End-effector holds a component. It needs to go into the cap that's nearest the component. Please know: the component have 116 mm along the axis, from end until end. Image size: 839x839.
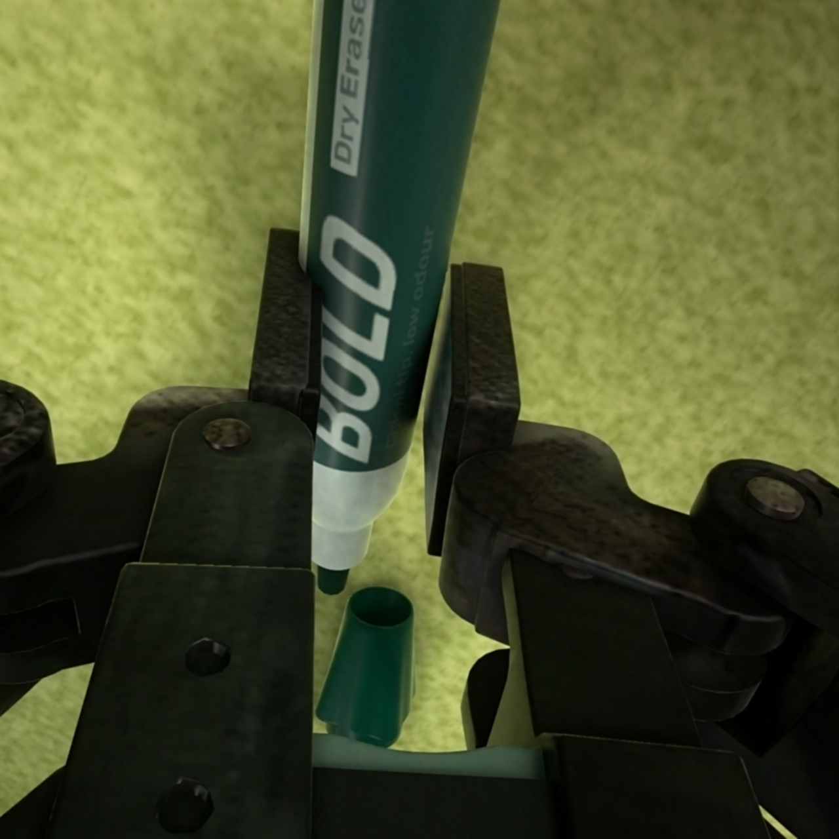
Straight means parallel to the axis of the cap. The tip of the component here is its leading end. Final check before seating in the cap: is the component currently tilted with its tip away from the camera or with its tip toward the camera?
It is tilted with its tip 16° away from the camera.

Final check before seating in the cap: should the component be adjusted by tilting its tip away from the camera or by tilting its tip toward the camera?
It should be adjusted by tilting its tip 16° toward the camera.

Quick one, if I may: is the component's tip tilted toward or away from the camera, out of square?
Away

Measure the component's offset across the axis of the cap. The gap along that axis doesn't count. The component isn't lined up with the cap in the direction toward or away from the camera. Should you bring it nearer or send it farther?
Farther

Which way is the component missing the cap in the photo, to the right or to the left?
It's missing it to the left.
